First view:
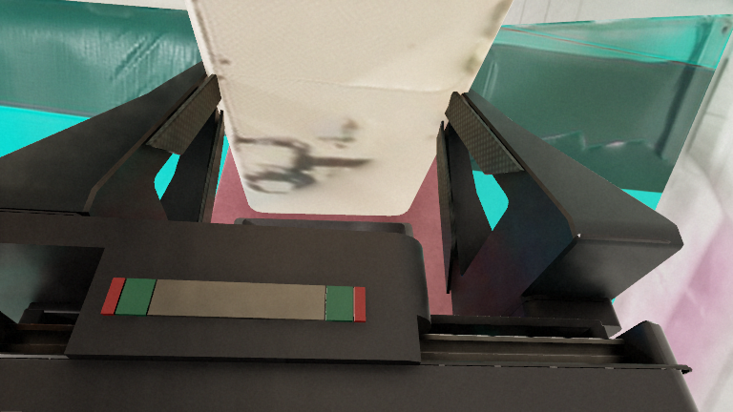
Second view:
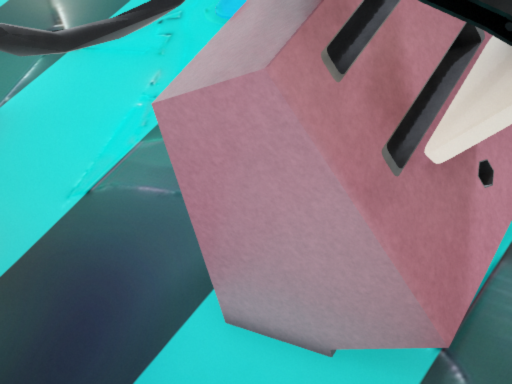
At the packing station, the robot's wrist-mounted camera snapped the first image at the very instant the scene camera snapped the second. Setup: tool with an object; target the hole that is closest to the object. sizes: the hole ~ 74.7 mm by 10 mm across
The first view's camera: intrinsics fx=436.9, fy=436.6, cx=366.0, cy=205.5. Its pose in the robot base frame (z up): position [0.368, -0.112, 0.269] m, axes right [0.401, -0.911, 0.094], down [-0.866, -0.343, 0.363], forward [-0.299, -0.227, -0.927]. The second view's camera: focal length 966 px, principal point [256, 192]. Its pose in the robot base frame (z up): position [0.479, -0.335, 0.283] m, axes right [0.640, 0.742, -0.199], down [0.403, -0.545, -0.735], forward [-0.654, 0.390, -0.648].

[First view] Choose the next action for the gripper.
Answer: Swing the object's rear end 17.7° further from the camera, pivoting on its leading end. Move the object 1.8 mm to the left and 4.4 mm nearer to the camera. Then slide it straight in.
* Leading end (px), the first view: [330, 209]
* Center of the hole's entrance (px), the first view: [325, 229]
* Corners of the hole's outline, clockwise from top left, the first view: [242, 218], [404, 223], [406, 239], [239, 235]
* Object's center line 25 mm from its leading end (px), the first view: [333, 182]
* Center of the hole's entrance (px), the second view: [437, 89]
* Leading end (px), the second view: [462, 98]
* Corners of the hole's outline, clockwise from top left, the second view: [469, 17], [482, 40], [400, 171], [385, 146]
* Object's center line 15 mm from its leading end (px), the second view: [493, 78]
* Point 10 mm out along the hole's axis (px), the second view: [462, 83]
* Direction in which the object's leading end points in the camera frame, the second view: [-0.50, 0.35, 0.80]
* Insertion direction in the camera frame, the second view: [-0.69, 0.13, 0.71]
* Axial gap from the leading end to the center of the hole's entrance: 8.5 mm
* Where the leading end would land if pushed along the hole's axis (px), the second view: [441, 103]
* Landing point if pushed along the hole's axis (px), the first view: [329, 222]

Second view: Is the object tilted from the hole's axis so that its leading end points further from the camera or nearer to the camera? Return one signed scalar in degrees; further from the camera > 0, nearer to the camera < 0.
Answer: 9.2

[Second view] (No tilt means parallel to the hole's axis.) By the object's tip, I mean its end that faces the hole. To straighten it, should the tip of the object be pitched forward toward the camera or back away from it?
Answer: The tip should be pitched forward toward the camera.
